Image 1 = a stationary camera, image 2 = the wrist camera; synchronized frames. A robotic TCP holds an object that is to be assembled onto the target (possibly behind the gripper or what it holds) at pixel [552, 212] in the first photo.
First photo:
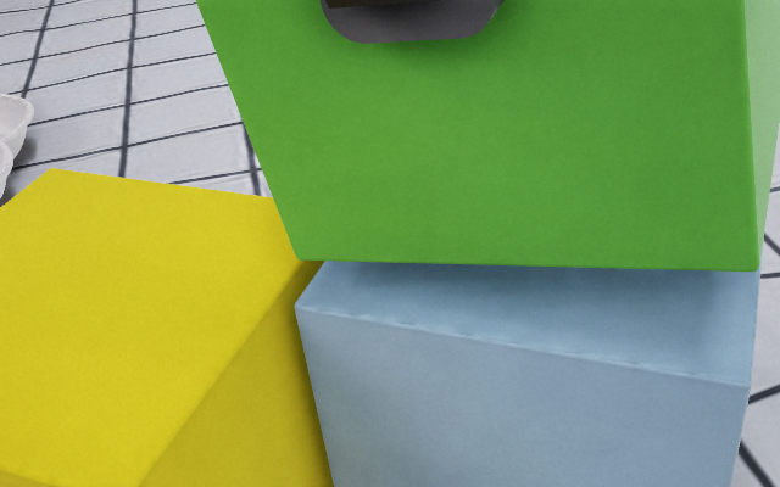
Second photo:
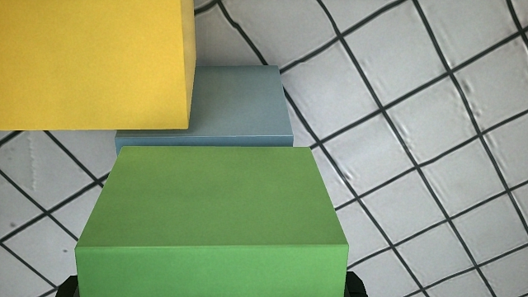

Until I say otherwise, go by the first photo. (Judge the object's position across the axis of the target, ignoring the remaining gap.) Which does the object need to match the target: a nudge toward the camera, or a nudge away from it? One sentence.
It needs a nudge toward the camera.

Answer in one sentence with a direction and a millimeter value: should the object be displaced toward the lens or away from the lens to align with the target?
It should be displaced 3.7 mm toward the lens.

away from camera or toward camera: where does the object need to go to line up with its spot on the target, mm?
toward camera, 3.7 mm

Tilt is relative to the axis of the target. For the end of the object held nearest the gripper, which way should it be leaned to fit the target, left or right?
right

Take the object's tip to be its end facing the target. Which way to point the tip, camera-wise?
Away from the camera.

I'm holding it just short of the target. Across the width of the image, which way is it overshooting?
To the right.
